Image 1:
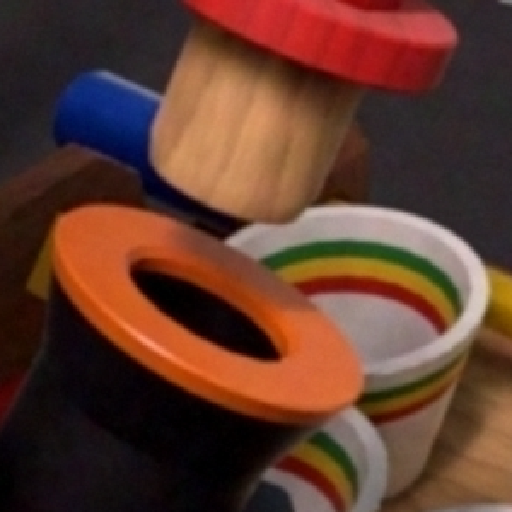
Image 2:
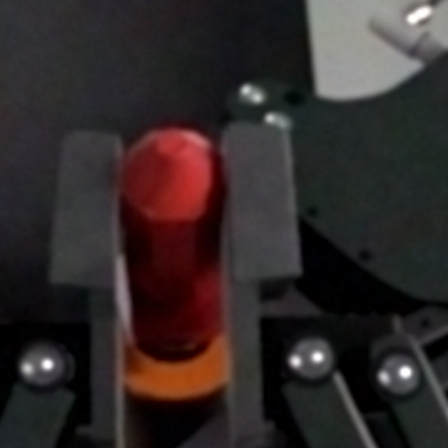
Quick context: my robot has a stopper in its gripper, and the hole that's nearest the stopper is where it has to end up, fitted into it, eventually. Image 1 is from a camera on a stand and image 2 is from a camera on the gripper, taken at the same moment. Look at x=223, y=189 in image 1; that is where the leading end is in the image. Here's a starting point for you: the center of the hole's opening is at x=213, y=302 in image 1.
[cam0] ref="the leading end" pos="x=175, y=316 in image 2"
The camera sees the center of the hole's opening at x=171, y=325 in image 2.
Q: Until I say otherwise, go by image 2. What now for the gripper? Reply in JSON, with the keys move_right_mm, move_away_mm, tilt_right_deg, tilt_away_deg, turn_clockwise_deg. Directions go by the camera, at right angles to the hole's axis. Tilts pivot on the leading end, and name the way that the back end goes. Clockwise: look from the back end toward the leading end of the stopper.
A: {"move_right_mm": -0.7, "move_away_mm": 3.7, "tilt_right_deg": 0, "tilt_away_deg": 7, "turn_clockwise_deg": 0}
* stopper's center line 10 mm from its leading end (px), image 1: x=272, y=72
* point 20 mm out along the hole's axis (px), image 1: x=335, y=87
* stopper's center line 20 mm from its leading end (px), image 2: x=174, y=253
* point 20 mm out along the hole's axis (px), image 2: x=168, y=255
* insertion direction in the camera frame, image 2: [-0.10, 0.66, 0.74]
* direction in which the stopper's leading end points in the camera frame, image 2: [-0.11, 0.57, 0.81]
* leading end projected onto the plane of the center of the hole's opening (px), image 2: x=176, y=343
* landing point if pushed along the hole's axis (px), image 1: x=175, y=277

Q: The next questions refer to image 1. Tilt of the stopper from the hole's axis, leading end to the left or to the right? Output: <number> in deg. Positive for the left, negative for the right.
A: -6.1
